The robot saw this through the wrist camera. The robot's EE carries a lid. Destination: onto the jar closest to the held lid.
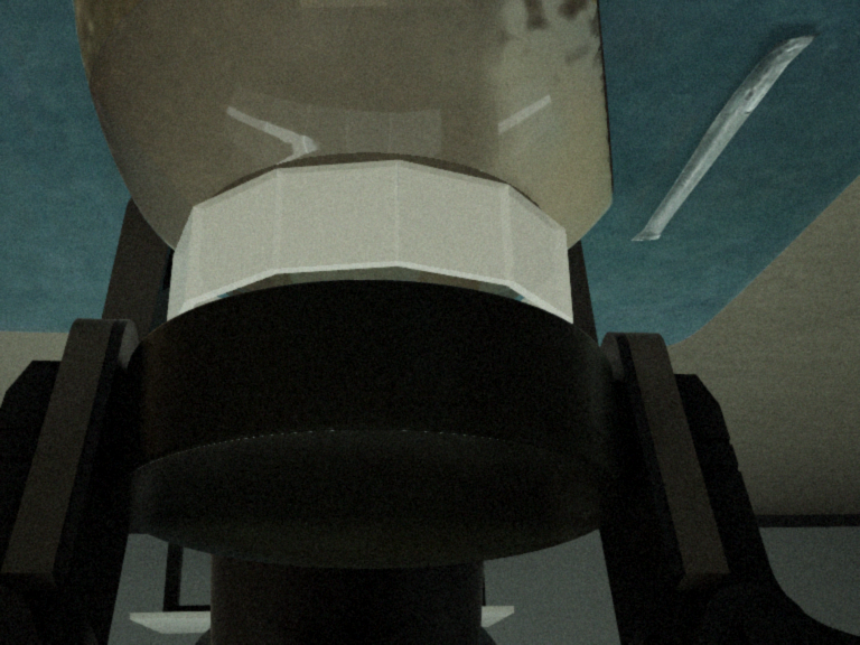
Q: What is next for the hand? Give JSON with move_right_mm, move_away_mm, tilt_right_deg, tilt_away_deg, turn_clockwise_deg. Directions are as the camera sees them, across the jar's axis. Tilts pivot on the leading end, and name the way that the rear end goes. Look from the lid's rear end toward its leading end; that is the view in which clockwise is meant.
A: {"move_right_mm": 0.0, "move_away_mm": 3.6, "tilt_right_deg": 1, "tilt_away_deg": 4, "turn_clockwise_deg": 0}
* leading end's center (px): [373, 394]
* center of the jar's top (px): [373, 351]
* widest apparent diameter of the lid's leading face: 483 px
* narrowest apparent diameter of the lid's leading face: 189 px
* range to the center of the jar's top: 13.4 cm
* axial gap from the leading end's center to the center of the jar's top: 8 mm
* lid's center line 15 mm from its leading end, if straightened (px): [373, 502]
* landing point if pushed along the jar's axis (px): [373, 342]
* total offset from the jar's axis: 4 mm
